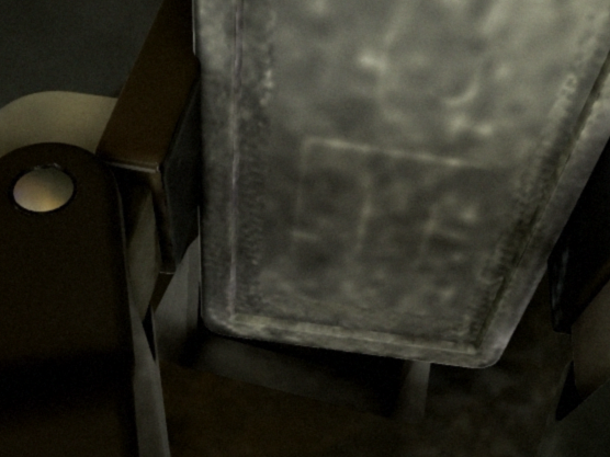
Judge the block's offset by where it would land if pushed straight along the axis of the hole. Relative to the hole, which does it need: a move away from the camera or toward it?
toward
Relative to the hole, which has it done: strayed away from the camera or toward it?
away
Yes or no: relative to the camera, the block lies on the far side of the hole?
Yes
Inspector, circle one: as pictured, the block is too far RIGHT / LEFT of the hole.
Right
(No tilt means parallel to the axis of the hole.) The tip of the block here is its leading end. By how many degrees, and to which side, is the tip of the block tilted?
3.3° to the right
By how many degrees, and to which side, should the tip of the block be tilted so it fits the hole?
3.3° to the left
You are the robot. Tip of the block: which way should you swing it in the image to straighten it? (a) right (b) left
b
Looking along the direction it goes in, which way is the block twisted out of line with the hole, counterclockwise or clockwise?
It's twisted 6.2° counterclockwise out of line.
